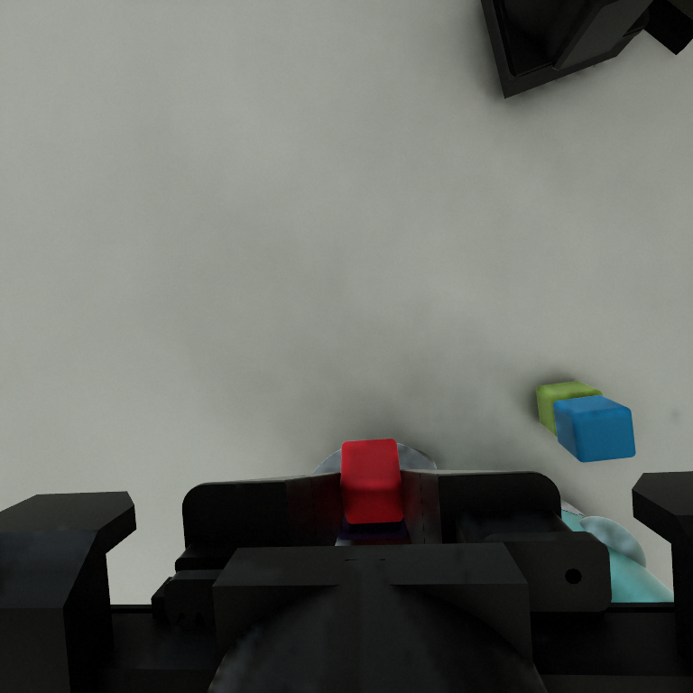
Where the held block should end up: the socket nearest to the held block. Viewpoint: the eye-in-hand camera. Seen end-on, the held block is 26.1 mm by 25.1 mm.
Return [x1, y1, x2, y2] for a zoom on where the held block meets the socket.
[330, 430, 450, 550]
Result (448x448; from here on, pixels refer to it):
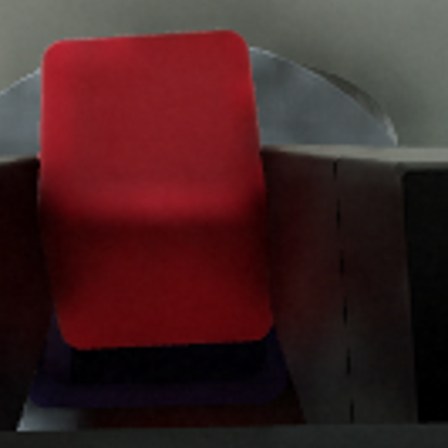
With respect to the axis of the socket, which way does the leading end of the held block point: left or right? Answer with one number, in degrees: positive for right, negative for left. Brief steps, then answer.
Leading end at (162, 252)
20 mm back along its center line: (150, 149)
If it were straight, that would be at (138, 160)
The difference has a component of 14.4 px right
At about 8.67 px/mm, that's 14.4 / 8.67 = 1.7 mm
Its rear end leans asin(1.7 / 20) = 5° that way, so its leading end points left
Answer: -5
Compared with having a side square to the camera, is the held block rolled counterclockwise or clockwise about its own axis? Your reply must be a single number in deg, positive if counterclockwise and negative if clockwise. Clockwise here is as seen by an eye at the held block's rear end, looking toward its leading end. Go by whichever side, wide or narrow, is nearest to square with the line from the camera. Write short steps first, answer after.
Across its leading end, its midline runs from (65, 257) to (261, 247)
Square to the camera, that would run from (65, 262) to (260, 242)
So it's rolled about 3° clockwise
Answer: -3
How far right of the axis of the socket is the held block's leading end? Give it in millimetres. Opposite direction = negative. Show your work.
Leading end at (162, 252), socket at (153, 270)
Gap along the axis ≈ 5.0 mm
Pushed straight in, it lands at (168, 273)
Its miss has a component of 13.2 px right
Scale that way ≈ 7.9 px/mm
Offset = 13.2 / 7.9 = 1.7 mm
Answer: 1.7
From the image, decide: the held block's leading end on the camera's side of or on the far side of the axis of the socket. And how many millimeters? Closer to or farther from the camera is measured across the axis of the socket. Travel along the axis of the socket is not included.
0.9 mm to the camera's side
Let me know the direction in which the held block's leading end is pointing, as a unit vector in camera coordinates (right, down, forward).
[0.11, 0.83, 0.54]
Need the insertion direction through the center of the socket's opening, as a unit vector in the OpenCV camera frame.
[0.18, 0.79, 0.59]
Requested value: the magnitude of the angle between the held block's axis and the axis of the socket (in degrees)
6
